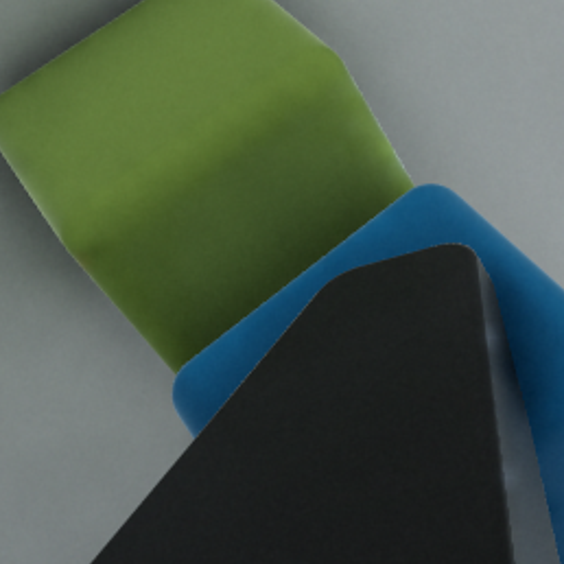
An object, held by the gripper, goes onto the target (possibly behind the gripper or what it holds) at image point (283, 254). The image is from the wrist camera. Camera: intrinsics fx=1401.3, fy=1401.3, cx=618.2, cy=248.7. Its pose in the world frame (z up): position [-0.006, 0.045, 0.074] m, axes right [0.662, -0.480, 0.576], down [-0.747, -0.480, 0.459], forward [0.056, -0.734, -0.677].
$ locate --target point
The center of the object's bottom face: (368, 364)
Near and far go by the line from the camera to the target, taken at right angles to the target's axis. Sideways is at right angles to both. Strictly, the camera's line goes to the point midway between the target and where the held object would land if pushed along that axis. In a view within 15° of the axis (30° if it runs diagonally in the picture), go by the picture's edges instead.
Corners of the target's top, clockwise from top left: (68, 243), (337, 55), (458, 262), (233, 434)
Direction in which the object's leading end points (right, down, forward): [-0.57, -0.47, 0.67]
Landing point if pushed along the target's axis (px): (309, 297)

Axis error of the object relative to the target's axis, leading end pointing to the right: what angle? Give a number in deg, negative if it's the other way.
0

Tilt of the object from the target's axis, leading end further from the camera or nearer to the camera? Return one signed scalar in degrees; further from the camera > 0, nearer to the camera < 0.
-1

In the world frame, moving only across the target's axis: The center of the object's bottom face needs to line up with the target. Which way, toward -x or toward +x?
+x

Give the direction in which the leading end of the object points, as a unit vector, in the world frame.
[0.01, 0.01, -1.00]

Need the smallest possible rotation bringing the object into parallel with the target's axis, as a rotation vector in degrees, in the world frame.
[0, 1, 0]

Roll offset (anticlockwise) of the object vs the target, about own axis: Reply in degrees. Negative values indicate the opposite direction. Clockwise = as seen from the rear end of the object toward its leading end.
2

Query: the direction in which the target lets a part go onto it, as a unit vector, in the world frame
[0.00, 0.00, -1.00]

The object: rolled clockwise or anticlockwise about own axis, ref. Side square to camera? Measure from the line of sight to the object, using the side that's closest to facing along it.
Clockwise

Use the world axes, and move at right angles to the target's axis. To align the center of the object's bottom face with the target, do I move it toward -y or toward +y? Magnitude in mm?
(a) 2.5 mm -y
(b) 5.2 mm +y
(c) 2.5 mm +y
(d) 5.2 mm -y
b

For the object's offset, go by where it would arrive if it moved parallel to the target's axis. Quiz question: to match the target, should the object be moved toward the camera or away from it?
Toward it

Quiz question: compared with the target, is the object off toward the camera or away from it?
Away from it
